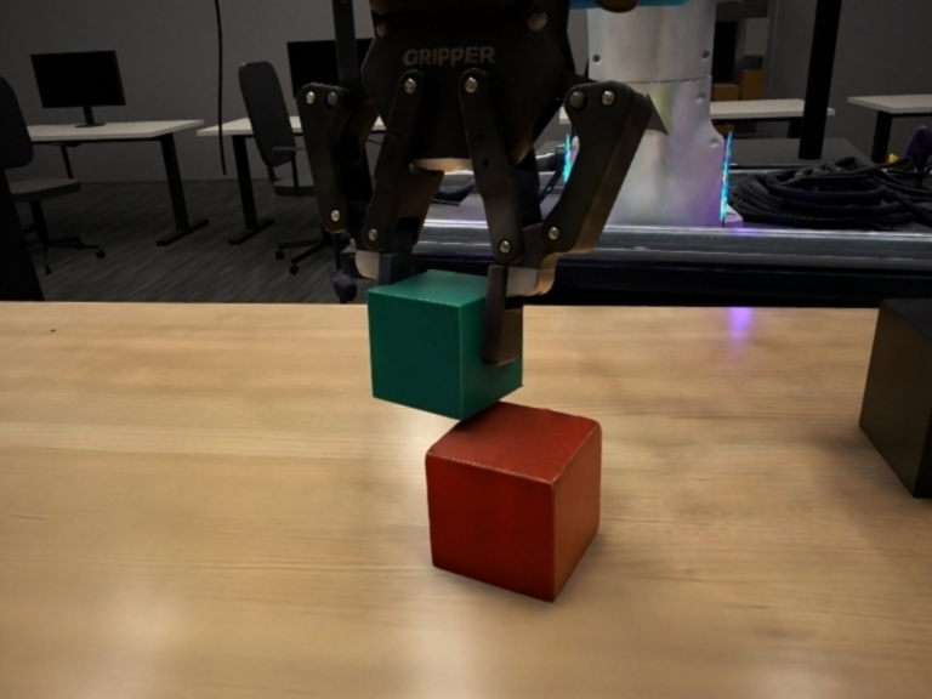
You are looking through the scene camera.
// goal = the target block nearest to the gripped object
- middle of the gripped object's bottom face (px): (449, 392)
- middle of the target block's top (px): (515, 434)
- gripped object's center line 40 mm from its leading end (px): (447, 297)
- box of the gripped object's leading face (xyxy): [370, 366, 524, 423]
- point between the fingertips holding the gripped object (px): (445, 357)
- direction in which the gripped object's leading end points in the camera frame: [0.01, 0.95, 0.31]
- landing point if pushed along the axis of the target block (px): (449, 399)
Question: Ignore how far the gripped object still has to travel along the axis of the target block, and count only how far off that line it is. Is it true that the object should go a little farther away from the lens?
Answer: No
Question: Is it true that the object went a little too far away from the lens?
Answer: Yes
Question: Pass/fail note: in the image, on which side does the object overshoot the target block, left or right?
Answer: Left
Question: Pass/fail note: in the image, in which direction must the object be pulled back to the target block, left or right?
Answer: Right
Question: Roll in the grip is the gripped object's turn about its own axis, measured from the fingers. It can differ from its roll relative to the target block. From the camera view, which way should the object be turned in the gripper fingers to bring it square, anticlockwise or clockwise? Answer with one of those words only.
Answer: anticlockwise
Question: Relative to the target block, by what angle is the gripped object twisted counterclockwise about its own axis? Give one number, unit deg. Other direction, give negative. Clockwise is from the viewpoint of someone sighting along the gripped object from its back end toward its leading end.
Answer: -6
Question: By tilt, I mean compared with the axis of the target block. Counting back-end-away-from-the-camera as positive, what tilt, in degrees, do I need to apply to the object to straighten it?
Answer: -4 degrees
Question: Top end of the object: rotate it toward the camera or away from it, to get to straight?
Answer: Toward
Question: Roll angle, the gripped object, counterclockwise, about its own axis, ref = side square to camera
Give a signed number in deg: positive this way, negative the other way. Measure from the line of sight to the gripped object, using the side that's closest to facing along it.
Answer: -35
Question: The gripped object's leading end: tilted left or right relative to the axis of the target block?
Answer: left
